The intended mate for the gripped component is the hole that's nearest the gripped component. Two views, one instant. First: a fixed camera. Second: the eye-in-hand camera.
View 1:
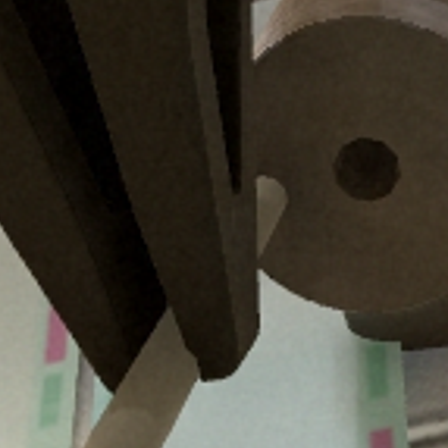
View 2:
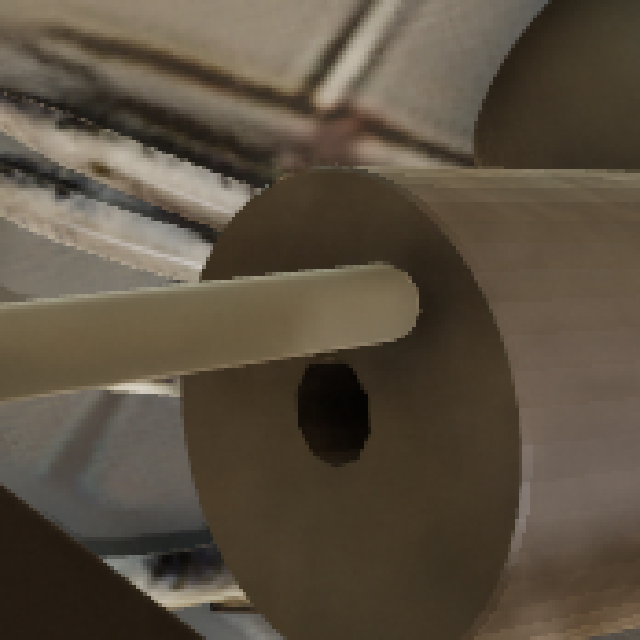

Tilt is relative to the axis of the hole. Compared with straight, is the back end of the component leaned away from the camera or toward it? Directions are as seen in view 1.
Toward the camera

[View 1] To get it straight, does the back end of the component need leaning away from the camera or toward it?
Away from the camera

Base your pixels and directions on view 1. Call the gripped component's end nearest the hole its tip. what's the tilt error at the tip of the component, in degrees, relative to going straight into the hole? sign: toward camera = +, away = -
-3.6°

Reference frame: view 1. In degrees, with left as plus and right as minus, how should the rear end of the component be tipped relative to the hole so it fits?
-1.8°

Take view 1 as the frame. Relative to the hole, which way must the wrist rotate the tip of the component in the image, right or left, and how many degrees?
Left, 1.8 degrees

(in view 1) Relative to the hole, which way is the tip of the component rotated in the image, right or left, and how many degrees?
Right, 1.8 degrees

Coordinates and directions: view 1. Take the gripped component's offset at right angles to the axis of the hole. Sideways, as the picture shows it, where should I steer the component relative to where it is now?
Further right

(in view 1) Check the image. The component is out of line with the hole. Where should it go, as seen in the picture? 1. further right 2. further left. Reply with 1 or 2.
1

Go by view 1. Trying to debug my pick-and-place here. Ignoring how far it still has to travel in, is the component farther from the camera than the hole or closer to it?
Farther

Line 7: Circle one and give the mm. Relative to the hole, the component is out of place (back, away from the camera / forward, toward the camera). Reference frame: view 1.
Back, away from the camera, 6 mm
